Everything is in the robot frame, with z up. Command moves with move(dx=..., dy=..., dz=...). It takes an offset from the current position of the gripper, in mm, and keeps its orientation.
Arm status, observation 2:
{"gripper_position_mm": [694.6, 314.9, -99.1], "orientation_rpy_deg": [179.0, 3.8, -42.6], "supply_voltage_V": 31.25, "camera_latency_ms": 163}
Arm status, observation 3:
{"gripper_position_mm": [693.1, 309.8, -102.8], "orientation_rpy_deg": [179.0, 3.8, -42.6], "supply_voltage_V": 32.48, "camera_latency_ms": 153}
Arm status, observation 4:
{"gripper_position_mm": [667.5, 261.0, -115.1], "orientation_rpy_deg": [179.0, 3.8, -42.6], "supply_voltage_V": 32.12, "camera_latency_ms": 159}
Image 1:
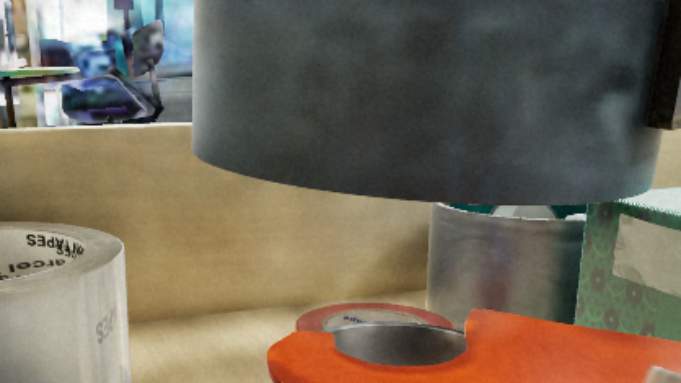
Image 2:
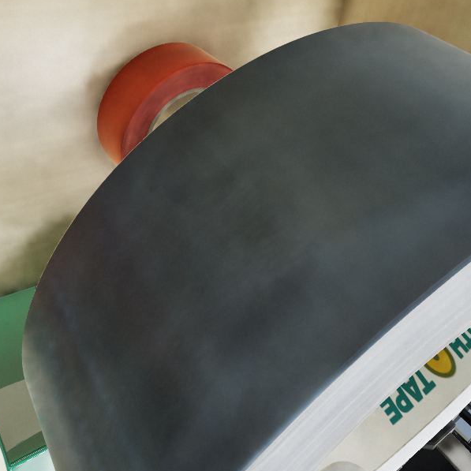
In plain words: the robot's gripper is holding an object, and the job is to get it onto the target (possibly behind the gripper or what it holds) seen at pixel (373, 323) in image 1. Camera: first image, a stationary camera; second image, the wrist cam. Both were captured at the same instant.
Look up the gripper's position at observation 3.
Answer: [693.1, 309.8, -102.8]
